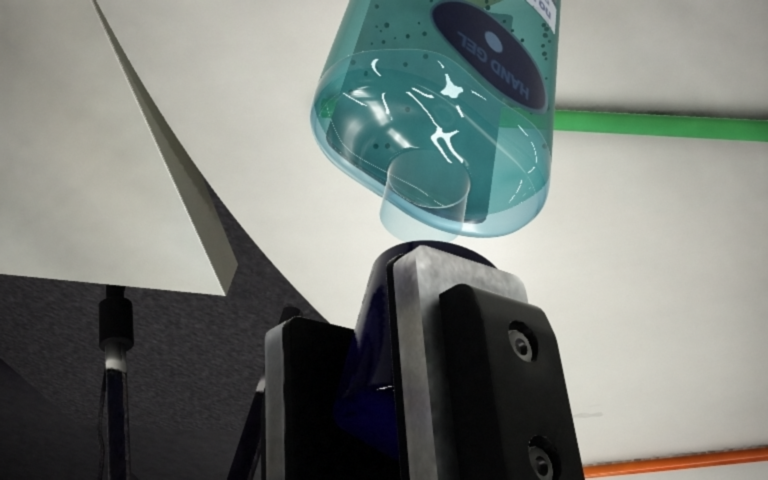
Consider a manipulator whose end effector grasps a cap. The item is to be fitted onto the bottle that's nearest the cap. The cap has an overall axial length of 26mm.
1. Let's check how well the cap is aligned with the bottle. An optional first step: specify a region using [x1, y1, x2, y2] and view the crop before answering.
[340, 90, 620, 370]
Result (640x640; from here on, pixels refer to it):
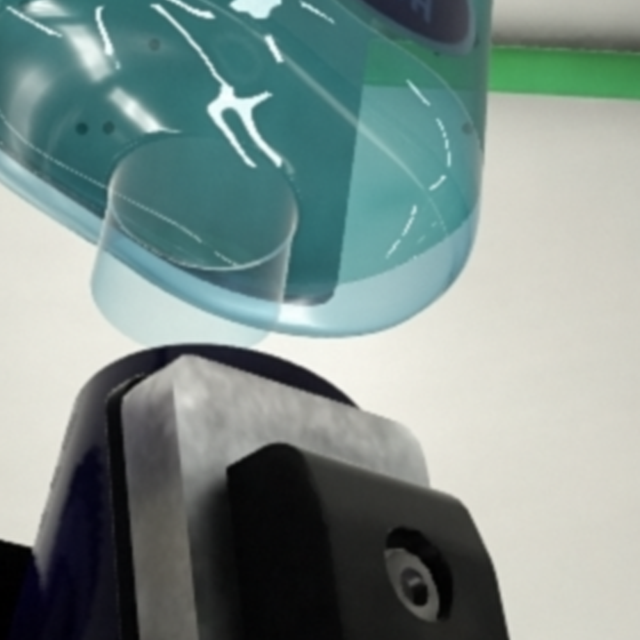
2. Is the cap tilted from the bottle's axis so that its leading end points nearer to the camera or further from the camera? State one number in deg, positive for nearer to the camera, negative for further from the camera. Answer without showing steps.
-1
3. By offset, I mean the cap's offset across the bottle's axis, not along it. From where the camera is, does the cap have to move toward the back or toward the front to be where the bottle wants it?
back
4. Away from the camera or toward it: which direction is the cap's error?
Toward the camera.
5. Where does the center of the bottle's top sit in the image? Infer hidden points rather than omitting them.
(206, 203)
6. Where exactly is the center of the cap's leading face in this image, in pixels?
(225, 444)
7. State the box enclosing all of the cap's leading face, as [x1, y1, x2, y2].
[71, 340, 382, 535]
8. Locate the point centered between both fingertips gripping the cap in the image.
(117, 501)
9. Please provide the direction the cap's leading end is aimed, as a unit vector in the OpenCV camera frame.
[0.19, -0.75, 0.63]
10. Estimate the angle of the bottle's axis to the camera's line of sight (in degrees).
47
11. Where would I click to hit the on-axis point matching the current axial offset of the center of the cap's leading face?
(156, 449)
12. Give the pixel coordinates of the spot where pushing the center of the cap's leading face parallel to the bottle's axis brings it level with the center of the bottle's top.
(268, 194)
